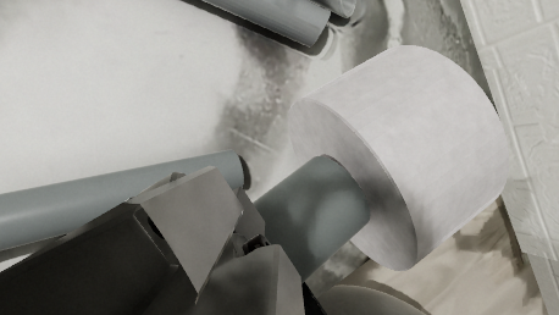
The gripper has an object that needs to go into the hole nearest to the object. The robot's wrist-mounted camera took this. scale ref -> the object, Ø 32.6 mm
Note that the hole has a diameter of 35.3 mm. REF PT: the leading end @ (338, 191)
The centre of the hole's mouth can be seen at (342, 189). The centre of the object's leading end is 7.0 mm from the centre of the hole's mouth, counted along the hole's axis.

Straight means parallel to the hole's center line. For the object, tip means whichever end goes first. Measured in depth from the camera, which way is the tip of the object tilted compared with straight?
Away from the camera

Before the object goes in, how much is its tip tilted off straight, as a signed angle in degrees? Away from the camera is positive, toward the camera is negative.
+6°

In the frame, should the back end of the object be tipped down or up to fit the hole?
up

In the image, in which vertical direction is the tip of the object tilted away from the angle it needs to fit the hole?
Up

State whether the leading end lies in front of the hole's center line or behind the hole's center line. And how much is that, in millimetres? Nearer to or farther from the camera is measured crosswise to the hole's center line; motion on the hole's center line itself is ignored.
14.4 mm in front

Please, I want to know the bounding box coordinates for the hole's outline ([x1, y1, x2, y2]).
[318, 154, 369, 224]

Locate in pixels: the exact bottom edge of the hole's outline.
(365, 224)

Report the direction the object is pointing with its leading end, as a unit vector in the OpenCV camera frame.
[0.73, -0.58, 0.37]

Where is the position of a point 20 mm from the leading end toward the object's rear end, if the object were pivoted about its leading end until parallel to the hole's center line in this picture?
(295, 220)

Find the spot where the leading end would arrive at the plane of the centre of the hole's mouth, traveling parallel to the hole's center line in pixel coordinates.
(352, 182)

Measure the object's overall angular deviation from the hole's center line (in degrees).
8
